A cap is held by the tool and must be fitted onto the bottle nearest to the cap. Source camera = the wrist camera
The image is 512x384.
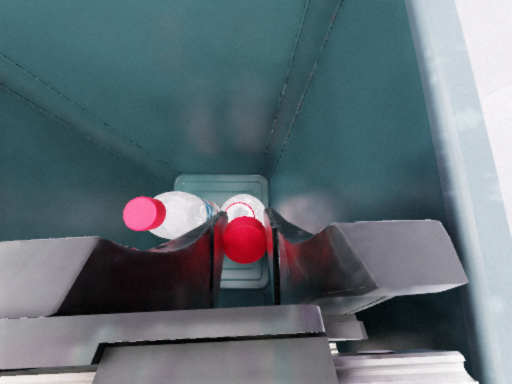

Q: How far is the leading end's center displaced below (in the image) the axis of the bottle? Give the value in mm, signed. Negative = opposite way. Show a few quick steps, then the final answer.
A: Leading end at (245, 235), bottle at (237, 217)
Gap along the axis ≈ 26.6 mm
Pushed straight on, it lands at (247, 232)
Its miss has a component of 14.4 px toward the bottom of the picture
Scale that way ≈ 1.12 px/mm
Offset = 14.4 / 1.12 = 12.9 mm
=> 12.9
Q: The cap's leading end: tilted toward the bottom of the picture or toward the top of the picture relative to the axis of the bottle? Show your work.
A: Leading end at (245, 235)
10 mm back along its center line: (244, 242)
If it were straight, that would be at (244, 236)
The difference has a component of 6.3 px toward the bottom of the picture
At about 1.48 px/mm, that's 6.3 / 1.48 = 4.3 mm
Its rear end leans asin(4.3 / 10) = 25° that way, so its leading end points toward the top of the picture
=> up
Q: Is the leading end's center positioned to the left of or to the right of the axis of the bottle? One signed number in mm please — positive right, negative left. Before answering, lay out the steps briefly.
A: Leading end at (245, 235), bottle at (237, 217)
Gap along the axis ≈ 26.6 mm
Pushed straight on, it lands at (247, 232)
Its miss has a component of 9.4 px right
Scale that way ≈ 1.1 px/mm
Offset = 9.4 / 1.1 = 8.5 mm
=> 8.5
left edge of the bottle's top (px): (224, 217)
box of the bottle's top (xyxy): [224, 204, 251, 231]
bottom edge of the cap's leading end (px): (245, 253)
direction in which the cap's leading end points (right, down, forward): [0.00, -0.28, 0.96]
